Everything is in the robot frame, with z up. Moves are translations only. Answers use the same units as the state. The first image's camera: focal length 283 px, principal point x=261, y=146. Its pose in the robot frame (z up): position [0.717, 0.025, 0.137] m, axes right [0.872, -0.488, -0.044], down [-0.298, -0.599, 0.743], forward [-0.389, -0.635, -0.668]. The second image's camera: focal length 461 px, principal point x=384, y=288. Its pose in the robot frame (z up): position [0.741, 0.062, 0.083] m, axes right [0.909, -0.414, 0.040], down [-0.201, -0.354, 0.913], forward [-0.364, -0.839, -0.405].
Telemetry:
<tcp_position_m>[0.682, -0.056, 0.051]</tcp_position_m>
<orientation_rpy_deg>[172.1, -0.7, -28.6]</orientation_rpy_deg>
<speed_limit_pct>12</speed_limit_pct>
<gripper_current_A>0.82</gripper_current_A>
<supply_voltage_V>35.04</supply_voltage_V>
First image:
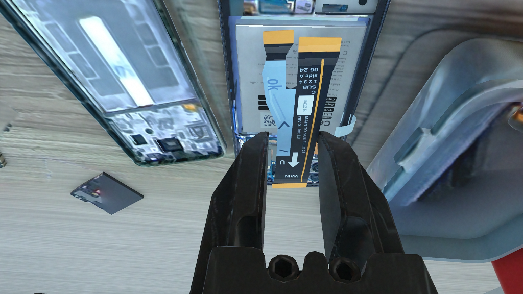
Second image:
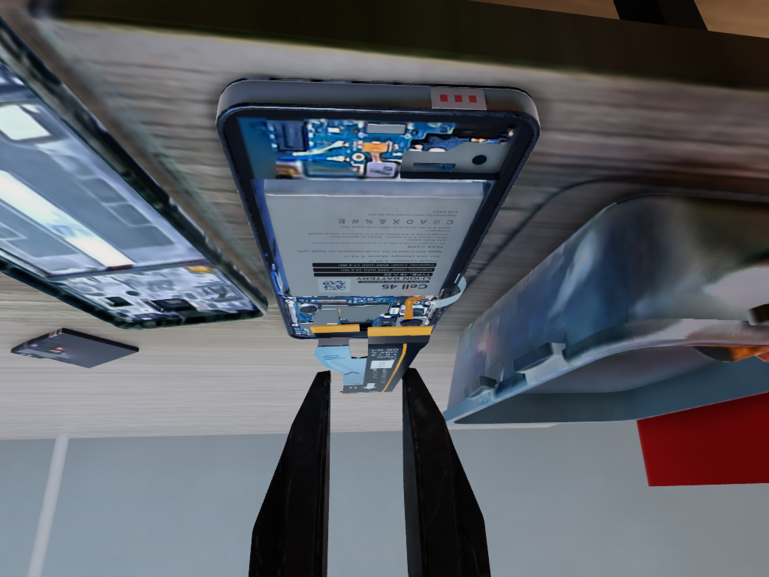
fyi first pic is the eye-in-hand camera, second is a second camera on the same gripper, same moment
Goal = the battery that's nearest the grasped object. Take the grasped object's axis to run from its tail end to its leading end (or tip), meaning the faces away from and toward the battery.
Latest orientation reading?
[172.1, -0.7, -28.6]

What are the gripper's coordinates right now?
[0.682, -0.056, 0.051]

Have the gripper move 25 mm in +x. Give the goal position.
[0.707, -0.056, 0.051]

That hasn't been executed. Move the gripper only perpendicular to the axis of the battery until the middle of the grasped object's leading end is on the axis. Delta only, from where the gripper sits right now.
[-0.003, -0.006, 0.000]
